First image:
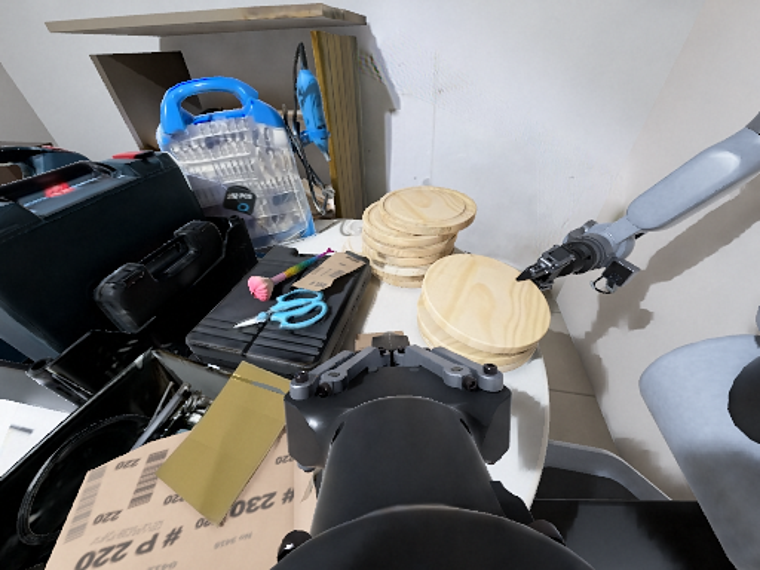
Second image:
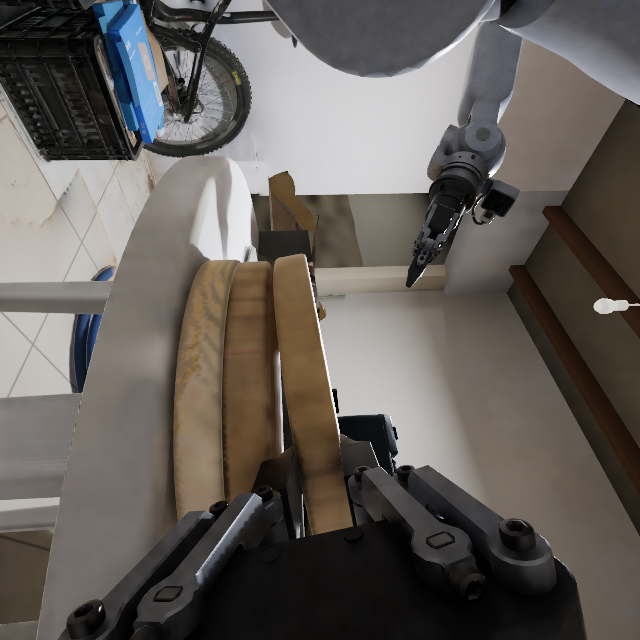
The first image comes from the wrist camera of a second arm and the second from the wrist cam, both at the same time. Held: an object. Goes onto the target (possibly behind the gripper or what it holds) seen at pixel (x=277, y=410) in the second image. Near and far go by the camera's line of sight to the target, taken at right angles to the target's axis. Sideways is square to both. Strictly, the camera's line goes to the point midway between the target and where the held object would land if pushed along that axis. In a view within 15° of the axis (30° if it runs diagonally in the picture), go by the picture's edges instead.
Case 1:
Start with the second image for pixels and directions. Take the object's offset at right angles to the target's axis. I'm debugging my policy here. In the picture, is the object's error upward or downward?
Upward
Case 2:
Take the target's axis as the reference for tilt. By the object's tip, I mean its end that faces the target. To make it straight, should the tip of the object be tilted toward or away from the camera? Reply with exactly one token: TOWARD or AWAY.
TOWARD
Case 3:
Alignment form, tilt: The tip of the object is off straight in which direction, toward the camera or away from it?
The tip is off straight by 6° away from the camera.
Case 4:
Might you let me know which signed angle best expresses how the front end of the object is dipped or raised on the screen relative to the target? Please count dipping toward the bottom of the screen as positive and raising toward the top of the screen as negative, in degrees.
+7°
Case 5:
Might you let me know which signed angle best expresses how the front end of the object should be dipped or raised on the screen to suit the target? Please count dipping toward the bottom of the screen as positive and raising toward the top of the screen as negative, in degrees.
-7°
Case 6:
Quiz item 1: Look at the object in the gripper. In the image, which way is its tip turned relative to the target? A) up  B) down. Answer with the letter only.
B
